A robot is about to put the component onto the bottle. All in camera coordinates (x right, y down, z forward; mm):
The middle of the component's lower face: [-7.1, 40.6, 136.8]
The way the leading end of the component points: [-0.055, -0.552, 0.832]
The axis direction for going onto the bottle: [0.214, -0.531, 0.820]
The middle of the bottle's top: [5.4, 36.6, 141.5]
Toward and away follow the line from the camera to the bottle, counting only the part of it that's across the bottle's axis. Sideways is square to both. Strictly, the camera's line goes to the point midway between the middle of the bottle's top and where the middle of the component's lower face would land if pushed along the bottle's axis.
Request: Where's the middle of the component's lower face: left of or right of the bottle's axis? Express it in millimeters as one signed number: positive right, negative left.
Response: -10.5

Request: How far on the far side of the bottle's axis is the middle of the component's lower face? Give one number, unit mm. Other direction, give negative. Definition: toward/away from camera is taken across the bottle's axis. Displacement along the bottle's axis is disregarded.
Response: 2.9

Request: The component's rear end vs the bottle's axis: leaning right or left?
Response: Right
